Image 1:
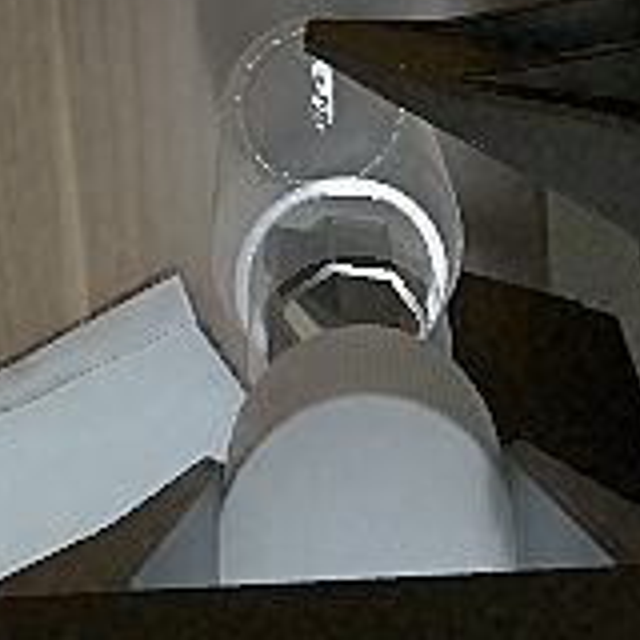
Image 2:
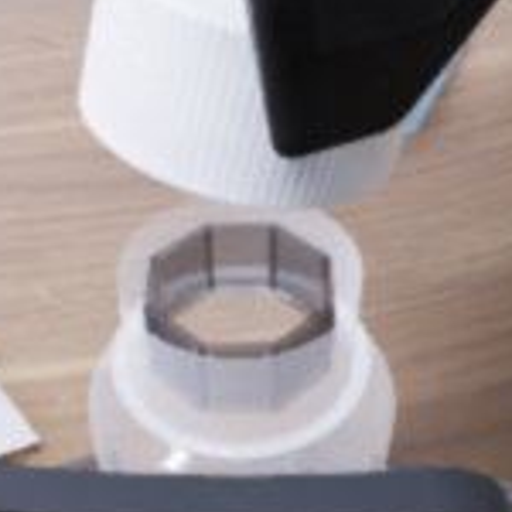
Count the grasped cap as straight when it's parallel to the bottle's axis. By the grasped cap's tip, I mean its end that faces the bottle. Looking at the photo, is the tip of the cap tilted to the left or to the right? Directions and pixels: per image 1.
To the right.

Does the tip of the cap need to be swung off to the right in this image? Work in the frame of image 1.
No.

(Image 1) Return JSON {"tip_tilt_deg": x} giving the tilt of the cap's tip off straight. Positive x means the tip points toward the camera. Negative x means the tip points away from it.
{"tip_tilt_deg": -14}

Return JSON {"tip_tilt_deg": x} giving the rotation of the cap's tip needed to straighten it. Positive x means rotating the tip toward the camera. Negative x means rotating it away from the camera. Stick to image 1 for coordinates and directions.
{"tip_tilt_deg": 14}
